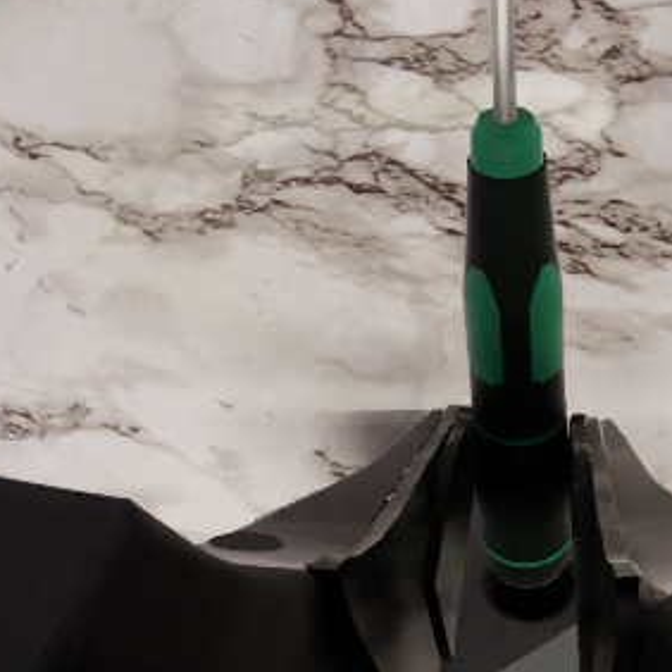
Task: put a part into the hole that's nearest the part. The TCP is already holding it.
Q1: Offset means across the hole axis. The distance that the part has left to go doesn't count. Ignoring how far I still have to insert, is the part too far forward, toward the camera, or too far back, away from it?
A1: It's too far forward.
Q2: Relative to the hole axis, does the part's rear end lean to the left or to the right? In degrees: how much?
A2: 0.1 degrees right
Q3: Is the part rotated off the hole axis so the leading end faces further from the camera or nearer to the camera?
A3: Further
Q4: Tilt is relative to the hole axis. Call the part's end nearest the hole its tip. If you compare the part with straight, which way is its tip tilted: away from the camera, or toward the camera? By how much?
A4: Away from the camera, 5.1 degrees
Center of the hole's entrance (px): (531, 582)
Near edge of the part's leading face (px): (530, 590)
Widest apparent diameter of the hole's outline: 89 px
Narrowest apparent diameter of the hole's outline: 71 px
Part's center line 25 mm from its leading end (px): (523, 489)
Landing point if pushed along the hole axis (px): (530, 588)
